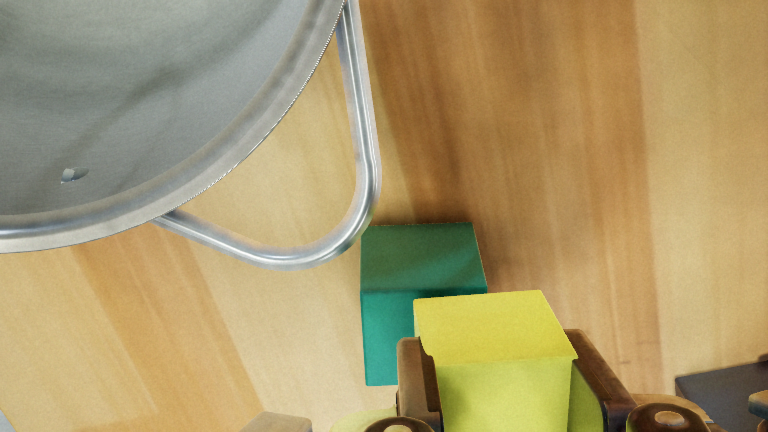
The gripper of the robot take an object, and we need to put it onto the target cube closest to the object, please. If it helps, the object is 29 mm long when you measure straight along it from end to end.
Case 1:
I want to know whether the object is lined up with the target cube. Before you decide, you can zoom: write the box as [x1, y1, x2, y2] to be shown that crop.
[220, 42, 610, 432]
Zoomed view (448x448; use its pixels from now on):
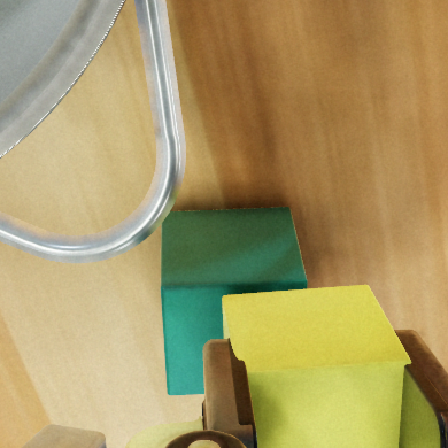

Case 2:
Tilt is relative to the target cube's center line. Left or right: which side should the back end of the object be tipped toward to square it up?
Left

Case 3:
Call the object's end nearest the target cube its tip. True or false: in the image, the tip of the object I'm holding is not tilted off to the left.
False

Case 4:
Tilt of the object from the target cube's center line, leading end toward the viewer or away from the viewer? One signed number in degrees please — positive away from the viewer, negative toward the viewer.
10

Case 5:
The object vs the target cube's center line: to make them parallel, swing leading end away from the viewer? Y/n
No

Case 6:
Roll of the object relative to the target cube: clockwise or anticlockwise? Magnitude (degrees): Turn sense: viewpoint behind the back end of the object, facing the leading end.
1° anticlockwise

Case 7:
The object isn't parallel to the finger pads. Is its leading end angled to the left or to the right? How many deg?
1° right

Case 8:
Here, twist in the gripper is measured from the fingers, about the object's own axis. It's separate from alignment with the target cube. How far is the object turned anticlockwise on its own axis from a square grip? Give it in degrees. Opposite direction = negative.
1
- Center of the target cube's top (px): (234, 341)
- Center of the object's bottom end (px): (296, 352)
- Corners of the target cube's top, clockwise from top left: (159, 286), (308, 280), (304, 392), (166, 397)
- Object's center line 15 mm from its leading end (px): (310, 394)
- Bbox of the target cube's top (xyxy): [159, 280, 308, 397]
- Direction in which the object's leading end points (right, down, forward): [-0.06, -0.35, 0.93]
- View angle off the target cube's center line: 40°
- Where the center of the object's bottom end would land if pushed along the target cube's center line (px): (293, 336)
